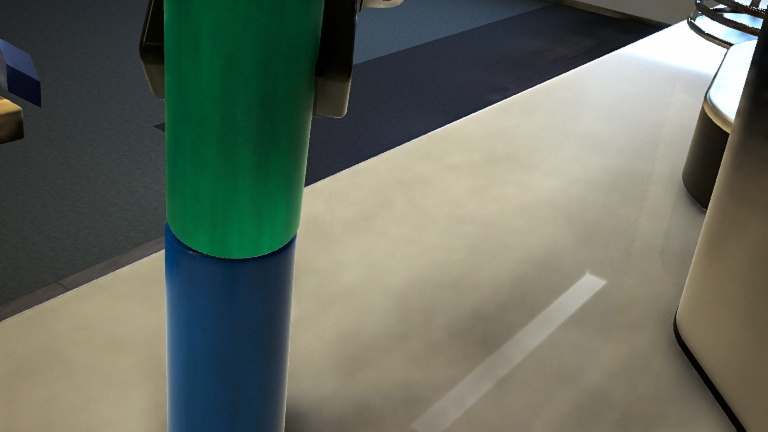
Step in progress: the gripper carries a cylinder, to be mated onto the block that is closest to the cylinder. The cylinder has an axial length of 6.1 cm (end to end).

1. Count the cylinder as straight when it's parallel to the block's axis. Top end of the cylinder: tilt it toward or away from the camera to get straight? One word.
away
